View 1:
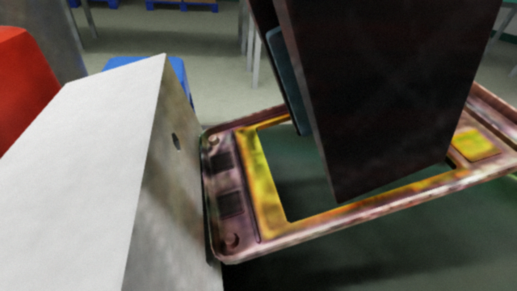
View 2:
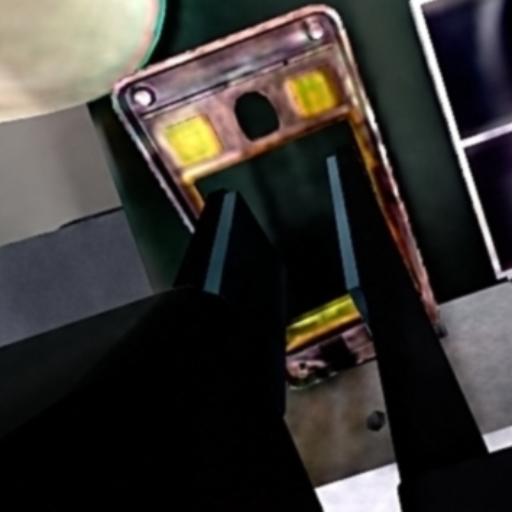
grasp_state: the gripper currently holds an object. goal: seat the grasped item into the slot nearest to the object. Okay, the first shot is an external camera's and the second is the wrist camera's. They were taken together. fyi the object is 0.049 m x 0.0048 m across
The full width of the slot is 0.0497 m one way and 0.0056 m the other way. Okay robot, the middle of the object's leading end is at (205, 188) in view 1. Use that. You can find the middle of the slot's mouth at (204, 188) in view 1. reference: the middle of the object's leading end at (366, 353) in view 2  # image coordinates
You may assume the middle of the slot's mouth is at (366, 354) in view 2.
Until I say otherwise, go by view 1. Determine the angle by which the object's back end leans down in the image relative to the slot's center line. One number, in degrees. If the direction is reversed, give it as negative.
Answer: 0

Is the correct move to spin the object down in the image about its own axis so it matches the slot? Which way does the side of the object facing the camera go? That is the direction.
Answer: No

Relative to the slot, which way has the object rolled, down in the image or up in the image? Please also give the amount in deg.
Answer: 8° down

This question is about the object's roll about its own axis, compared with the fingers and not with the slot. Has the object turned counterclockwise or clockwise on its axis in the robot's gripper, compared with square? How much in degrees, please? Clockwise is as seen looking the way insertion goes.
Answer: 9° counterclockwise

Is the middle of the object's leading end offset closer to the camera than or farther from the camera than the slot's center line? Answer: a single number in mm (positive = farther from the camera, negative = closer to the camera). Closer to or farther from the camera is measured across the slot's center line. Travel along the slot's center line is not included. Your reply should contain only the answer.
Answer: 0.0

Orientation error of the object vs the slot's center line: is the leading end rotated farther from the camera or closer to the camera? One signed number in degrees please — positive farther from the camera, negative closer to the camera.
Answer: 1
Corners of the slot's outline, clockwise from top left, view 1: (198, 135), (203, 145), (214, 270), (205, 262)
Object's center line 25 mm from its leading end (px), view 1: (280, 163)
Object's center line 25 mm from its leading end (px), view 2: (338, 292)
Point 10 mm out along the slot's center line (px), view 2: (355, 331)
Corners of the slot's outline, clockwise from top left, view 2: (290, 372), (443, 321), (448, 335), (288, 388)
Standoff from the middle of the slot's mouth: 0.5 mm
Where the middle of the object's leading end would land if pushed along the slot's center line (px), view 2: (367, 354)
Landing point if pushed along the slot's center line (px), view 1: (204, 188)
